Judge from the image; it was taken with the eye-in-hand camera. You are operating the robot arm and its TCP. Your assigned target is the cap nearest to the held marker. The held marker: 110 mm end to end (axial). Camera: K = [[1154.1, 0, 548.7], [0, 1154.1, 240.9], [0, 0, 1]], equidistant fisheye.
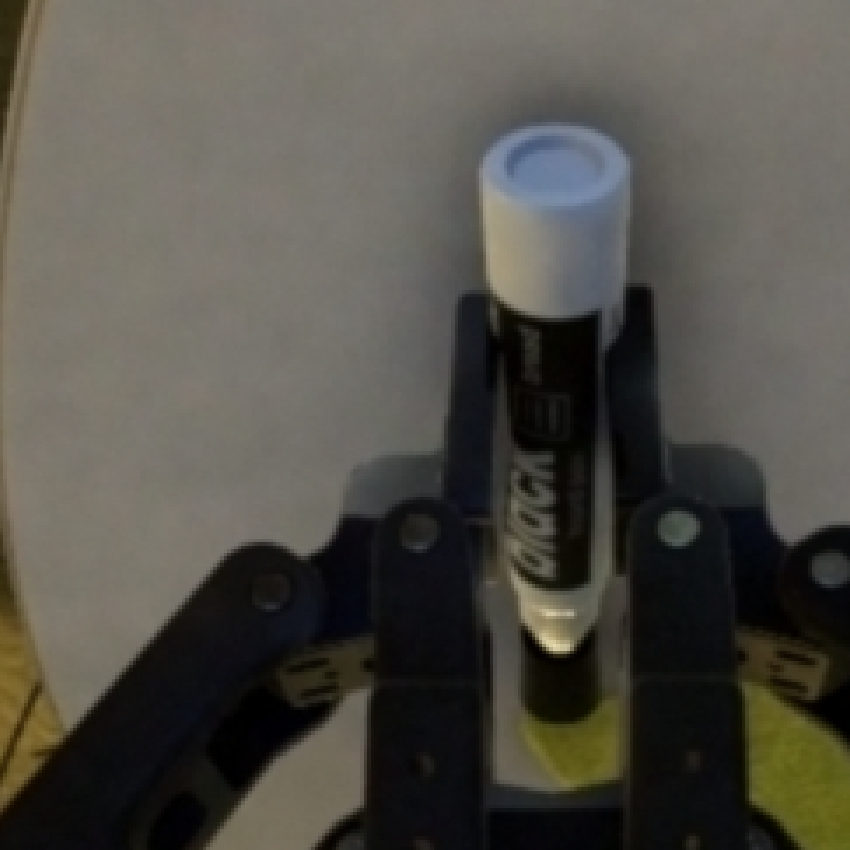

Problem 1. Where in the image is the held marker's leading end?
[559, 634]

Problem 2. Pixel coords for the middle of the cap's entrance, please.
[558, 632]

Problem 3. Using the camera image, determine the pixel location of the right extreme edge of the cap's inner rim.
[596, 630]

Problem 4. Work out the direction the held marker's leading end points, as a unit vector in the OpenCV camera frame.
[0.01, 0.77, 0.64]

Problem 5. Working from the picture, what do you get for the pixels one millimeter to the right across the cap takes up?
5.1

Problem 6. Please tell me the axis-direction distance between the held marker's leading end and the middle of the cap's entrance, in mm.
5.7 mm

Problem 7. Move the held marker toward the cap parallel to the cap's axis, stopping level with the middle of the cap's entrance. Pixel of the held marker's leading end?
[560, 649]

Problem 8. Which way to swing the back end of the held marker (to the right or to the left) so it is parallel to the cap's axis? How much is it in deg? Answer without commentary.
Left, 1.1°

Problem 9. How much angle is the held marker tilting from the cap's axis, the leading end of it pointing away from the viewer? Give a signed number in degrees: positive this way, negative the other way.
2.3

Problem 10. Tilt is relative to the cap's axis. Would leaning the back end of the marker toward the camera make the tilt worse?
Yes

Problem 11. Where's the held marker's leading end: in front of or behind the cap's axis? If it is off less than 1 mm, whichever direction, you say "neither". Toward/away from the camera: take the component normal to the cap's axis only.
In front
